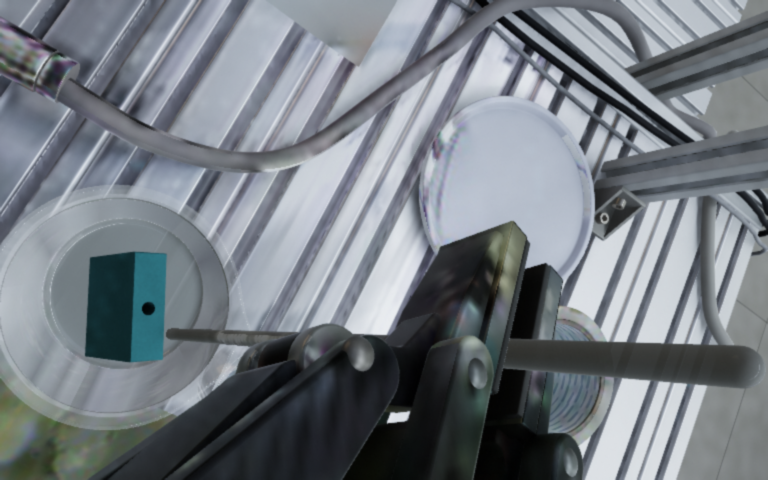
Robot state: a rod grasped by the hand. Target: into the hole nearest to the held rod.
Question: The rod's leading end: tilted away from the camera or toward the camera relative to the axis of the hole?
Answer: Away
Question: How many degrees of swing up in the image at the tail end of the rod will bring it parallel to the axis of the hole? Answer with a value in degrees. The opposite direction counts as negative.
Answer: -1
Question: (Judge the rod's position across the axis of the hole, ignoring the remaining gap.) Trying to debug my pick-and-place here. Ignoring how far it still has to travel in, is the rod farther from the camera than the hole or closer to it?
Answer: Farther
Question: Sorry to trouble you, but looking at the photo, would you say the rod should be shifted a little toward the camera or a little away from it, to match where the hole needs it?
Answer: toward
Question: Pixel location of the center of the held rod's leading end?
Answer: (170, 333)
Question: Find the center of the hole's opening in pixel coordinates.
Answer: (148, 308)
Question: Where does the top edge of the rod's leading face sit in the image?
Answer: (170, 328)
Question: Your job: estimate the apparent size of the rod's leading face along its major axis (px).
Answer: 11 px
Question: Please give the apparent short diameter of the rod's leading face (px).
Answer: 10 px
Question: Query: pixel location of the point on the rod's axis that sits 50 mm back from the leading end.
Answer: (206, 336)
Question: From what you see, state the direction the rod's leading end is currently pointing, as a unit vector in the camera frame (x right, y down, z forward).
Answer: [-0.59, 0.11, 0.80]
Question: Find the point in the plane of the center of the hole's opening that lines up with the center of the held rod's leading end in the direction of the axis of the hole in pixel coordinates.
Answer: (168, 333)
